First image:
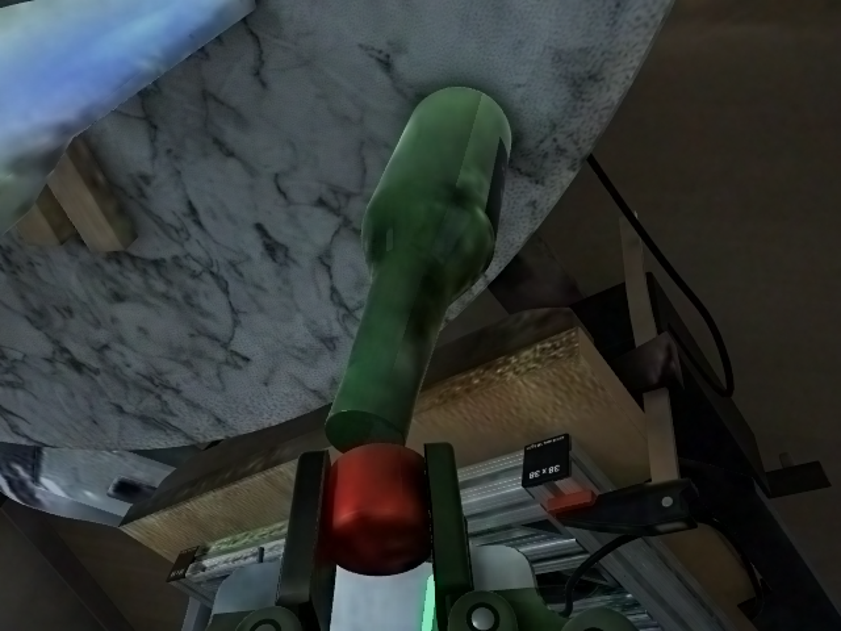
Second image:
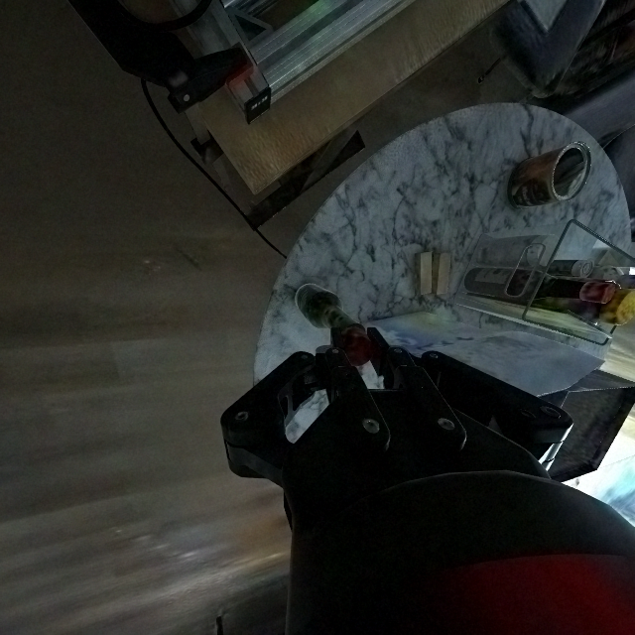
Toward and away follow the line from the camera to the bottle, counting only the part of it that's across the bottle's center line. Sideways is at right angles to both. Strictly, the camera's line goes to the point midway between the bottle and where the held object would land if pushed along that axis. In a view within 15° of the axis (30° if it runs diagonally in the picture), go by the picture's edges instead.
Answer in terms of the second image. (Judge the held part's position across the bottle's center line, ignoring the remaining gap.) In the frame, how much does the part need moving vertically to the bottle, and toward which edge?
5 mm, toward the top edge
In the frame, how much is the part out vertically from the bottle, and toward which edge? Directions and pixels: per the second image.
5 mm, toward the bottom edge
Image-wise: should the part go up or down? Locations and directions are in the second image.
Up
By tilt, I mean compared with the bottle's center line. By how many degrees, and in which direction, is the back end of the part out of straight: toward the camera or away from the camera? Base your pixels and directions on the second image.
8°, toward the camera
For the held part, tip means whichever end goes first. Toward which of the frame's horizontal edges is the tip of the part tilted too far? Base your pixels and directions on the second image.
Toward the top edge
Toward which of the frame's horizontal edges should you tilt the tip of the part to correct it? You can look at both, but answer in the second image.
Toward the bottom edge
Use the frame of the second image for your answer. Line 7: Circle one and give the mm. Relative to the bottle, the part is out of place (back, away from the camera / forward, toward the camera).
Forward, toward the camera, 5 mm
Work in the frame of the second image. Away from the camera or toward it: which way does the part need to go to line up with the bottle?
away
